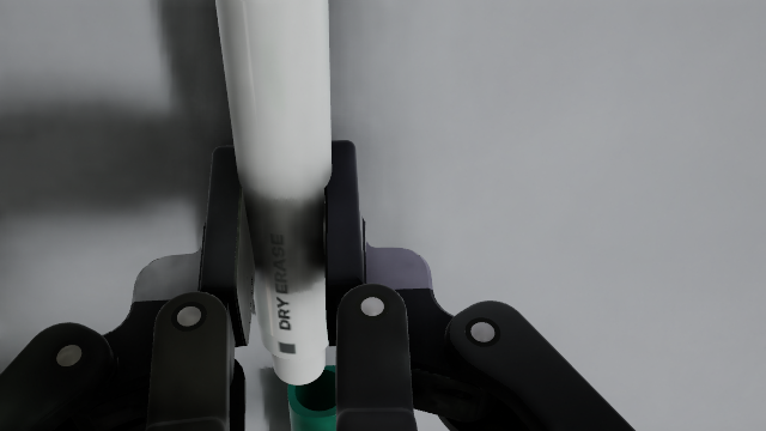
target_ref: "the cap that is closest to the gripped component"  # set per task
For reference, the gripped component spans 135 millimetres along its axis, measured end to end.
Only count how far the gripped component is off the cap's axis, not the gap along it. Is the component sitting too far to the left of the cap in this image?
Yes

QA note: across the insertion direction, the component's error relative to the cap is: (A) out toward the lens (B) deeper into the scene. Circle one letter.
A

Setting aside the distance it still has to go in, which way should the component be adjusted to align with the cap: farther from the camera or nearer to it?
Farther
